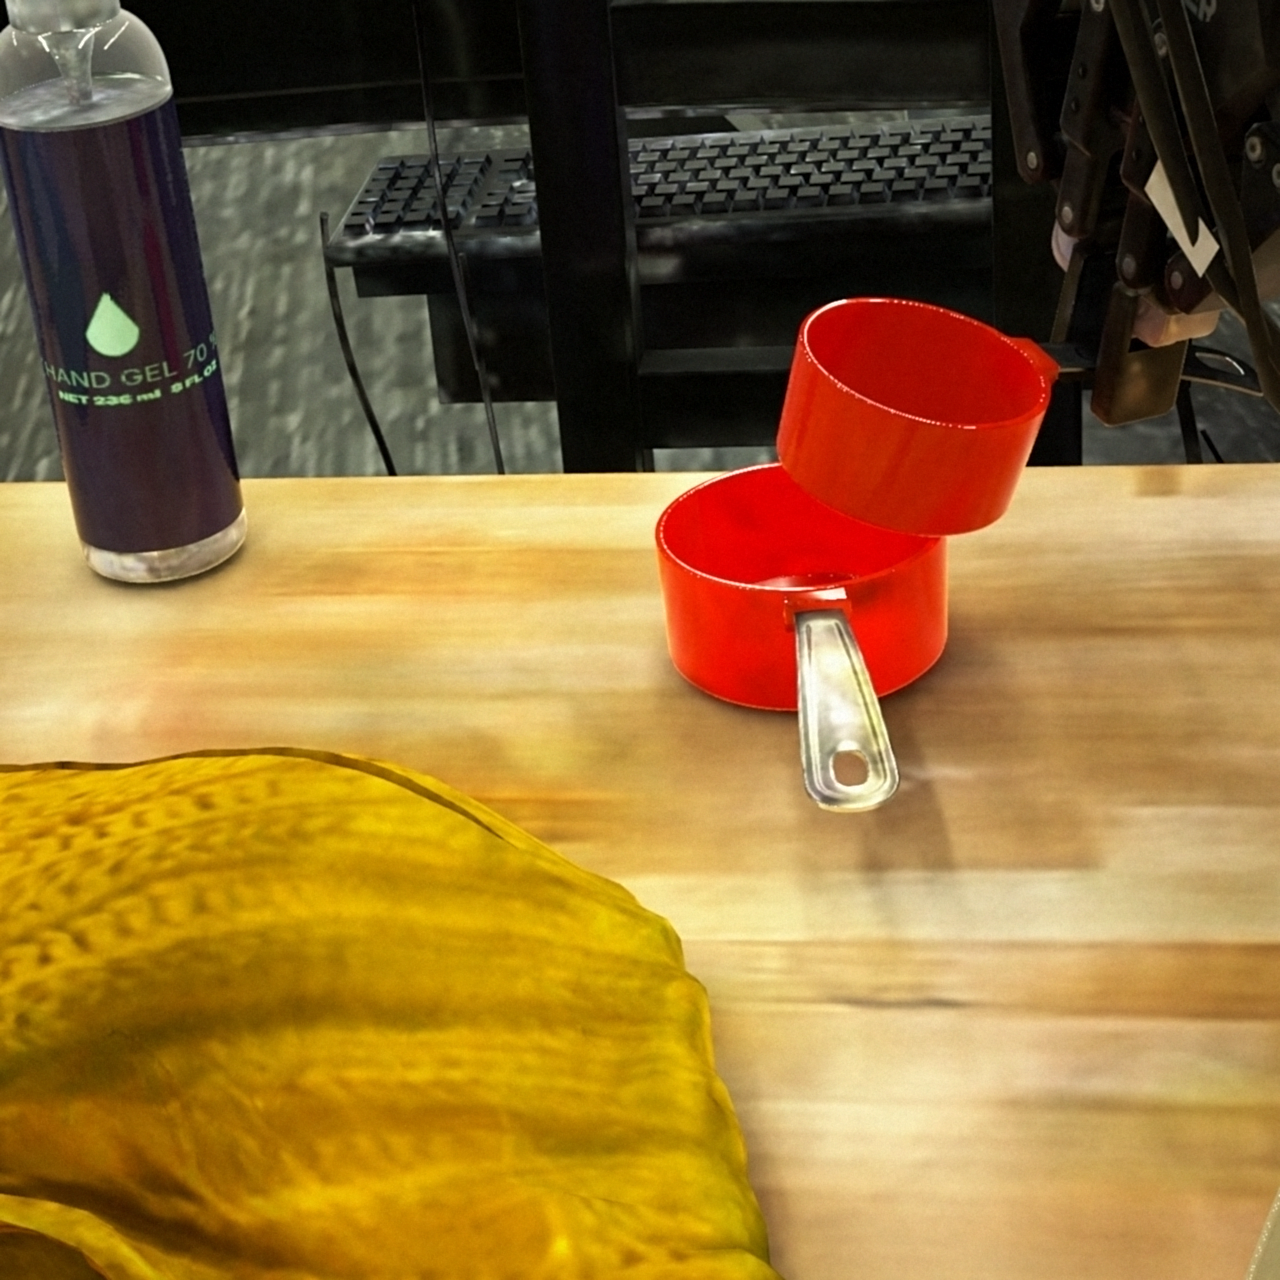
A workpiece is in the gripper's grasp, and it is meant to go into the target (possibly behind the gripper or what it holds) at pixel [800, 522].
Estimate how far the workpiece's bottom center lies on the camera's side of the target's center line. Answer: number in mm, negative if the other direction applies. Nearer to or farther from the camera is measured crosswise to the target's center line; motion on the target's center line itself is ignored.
-3.2
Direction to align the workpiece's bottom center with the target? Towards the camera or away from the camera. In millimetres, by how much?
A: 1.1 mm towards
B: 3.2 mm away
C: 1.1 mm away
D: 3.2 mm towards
D
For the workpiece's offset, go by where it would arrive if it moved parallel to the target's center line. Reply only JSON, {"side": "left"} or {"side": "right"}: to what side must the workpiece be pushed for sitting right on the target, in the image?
{"side": "left"}
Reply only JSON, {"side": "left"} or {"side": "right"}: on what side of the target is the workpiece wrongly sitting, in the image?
{"side": "right"}
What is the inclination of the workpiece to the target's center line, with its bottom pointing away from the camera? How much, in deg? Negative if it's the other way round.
+5
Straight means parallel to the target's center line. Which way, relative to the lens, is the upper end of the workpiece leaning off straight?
Toward the lens
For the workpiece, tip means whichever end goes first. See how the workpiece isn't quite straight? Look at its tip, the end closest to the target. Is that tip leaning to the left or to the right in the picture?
Left
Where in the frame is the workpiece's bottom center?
(893, 473)
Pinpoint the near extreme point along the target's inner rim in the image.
(801, 586)
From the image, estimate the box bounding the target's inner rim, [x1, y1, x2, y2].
[663, 463, 938, 586]
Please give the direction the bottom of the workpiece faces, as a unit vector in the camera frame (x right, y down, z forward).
[-0.19, 0.81, 0.55]
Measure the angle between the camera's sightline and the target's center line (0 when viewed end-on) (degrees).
64
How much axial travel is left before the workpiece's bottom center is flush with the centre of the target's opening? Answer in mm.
10.4 mm
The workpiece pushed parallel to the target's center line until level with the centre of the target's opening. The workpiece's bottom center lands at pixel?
(894, 511)
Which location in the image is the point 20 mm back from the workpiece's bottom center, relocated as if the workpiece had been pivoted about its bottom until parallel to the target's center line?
(889, 399)
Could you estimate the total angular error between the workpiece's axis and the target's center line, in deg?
17
